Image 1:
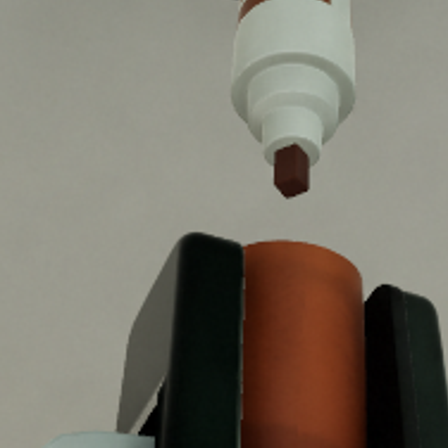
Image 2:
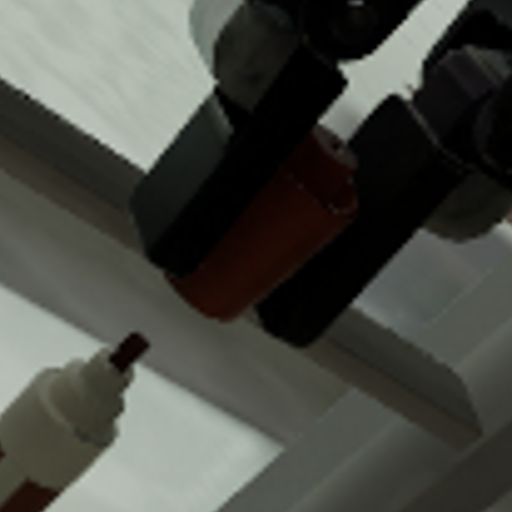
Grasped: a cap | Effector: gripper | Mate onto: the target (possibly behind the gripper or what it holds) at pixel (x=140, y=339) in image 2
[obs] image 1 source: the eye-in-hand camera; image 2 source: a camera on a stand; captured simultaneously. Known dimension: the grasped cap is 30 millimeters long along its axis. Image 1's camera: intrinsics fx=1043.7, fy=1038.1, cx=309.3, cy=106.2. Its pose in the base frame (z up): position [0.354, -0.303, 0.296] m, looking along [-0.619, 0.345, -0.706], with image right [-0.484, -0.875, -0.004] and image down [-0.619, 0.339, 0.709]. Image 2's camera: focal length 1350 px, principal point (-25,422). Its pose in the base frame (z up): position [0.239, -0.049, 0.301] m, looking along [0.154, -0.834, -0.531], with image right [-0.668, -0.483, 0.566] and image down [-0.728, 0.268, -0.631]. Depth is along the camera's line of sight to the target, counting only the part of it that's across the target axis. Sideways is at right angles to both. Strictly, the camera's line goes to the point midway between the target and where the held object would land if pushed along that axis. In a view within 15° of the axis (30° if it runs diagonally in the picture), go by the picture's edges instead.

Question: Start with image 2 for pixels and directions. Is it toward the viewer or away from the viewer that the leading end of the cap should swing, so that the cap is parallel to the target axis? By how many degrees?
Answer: 5 degrees toward

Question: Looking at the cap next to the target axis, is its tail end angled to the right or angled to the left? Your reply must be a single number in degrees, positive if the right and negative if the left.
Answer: +2
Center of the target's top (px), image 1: (291,188)
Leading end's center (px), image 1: (287,279)
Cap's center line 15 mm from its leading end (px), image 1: (279,396)
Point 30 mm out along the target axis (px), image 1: (286,396)
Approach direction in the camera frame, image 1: [0.00, -0.71, 0.71]
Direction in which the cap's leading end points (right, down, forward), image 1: [0.05, -0.76, 0.64]
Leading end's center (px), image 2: (197,278)
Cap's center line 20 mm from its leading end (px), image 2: (285,193)
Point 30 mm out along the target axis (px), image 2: (265,209)
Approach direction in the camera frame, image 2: [-0.57, 0.63, 0.53]
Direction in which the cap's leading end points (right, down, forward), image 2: [-0.56, 0.57, 0.60]
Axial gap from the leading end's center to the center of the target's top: 14.5 mm
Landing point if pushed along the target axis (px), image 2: (139,339)
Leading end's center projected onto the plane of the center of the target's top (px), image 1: (289,188)
